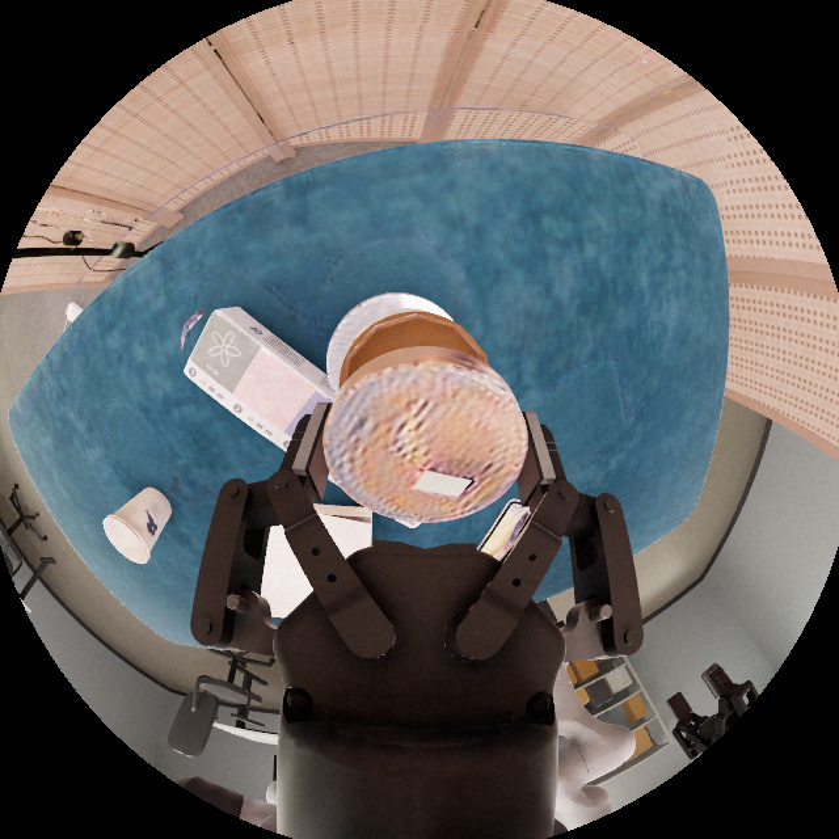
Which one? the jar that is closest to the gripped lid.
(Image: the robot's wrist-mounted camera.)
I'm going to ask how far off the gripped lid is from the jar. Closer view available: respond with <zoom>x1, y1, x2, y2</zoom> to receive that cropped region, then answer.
<zoom>220, 260, 550, 590</zoom>
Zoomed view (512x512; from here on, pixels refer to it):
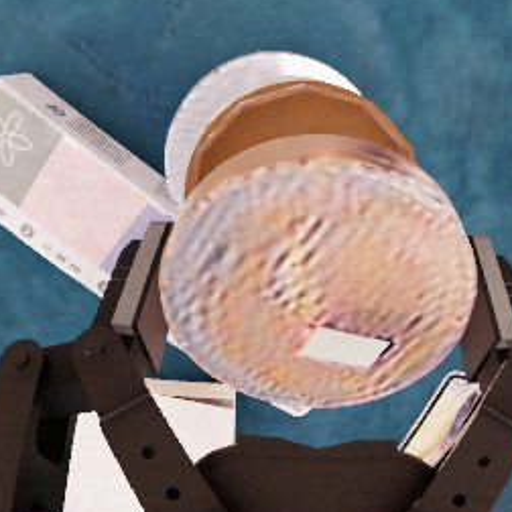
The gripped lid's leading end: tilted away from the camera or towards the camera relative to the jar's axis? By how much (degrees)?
8 deg towards
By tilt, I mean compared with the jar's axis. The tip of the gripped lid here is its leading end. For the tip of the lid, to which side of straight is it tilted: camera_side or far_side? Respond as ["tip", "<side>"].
["tip", "camera_side"]
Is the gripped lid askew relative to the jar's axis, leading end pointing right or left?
right
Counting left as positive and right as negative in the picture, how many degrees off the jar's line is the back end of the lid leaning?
11°
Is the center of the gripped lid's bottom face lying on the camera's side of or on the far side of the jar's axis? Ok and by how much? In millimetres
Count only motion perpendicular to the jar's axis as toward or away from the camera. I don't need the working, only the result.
12 mm to the far side
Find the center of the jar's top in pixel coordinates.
[307, 210]
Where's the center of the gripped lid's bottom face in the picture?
[317, 276]
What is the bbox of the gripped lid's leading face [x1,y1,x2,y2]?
[170, 133, 463, 374]
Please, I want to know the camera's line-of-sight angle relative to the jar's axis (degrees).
20
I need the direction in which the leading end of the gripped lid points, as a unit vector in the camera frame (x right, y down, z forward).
[0.01, -0.56, 0.83]
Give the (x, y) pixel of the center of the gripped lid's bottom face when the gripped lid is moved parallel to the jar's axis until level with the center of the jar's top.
[308, 247]
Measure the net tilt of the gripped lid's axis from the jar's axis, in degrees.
14
